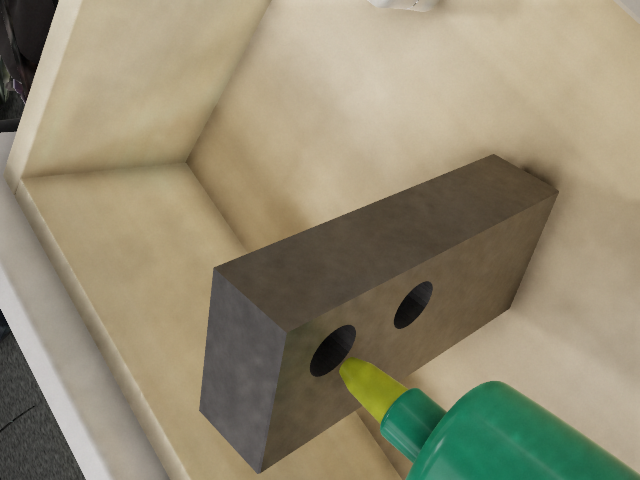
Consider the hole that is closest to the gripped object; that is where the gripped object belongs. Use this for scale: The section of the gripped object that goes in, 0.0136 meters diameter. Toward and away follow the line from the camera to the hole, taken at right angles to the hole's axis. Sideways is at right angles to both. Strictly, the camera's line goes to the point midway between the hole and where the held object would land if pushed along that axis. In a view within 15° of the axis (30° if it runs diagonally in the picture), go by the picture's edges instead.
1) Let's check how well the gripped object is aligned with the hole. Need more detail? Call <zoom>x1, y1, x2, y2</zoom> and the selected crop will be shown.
<zoom>260, 240, 500, 480</zoom>
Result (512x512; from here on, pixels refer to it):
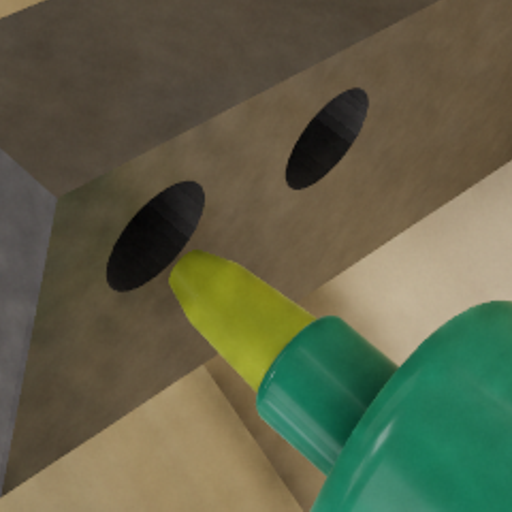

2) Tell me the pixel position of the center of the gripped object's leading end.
[183, 266]

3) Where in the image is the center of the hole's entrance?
[156, 236]

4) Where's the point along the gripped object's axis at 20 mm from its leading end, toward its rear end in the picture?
[317, 381]

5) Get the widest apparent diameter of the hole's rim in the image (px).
136

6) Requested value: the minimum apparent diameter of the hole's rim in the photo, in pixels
58

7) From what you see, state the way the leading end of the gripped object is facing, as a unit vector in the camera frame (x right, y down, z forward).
[-0.69, -0.53, 0.49]

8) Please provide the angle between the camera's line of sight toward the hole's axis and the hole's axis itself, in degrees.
65

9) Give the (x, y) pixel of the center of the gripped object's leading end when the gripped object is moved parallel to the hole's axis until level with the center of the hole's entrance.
[168, 252]

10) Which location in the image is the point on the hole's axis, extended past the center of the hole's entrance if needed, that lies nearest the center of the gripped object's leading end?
[171, 250]

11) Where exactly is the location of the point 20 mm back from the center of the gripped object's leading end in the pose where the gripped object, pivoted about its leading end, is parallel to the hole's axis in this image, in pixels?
[315, 381]

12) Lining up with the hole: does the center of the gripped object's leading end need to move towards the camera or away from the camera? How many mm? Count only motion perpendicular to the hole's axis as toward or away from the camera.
5.1 mm towards

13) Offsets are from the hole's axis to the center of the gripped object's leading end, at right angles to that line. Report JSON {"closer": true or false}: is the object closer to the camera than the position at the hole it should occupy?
{"closer": false}

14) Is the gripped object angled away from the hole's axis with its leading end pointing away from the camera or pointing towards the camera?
towards

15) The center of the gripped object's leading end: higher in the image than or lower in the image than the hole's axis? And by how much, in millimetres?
0.5 mm lower
